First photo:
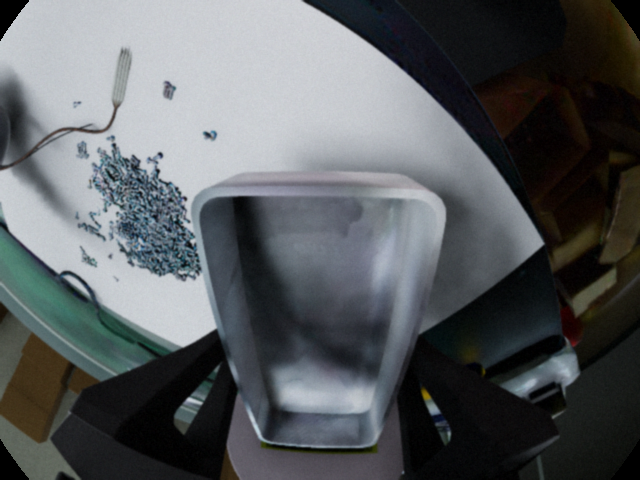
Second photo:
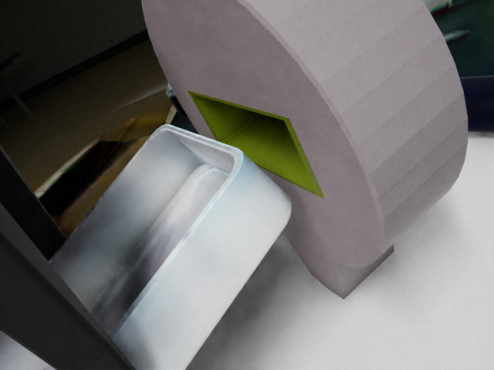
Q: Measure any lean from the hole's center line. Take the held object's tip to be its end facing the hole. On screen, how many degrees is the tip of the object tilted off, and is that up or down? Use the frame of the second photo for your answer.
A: 16°, up
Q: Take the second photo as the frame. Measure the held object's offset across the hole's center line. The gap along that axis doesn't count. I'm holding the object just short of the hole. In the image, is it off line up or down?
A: down
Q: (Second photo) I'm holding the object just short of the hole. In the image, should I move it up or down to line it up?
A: up
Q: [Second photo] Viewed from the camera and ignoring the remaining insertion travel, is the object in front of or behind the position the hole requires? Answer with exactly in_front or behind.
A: in_front
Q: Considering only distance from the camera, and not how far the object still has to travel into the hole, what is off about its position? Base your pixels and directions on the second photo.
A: It is too close to the camera
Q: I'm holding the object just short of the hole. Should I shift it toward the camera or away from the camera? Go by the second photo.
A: I should shift it away from the camera.
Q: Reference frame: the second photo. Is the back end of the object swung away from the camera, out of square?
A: Yes
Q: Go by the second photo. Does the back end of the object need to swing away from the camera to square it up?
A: No
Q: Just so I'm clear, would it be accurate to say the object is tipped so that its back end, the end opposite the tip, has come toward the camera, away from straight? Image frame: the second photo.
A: No
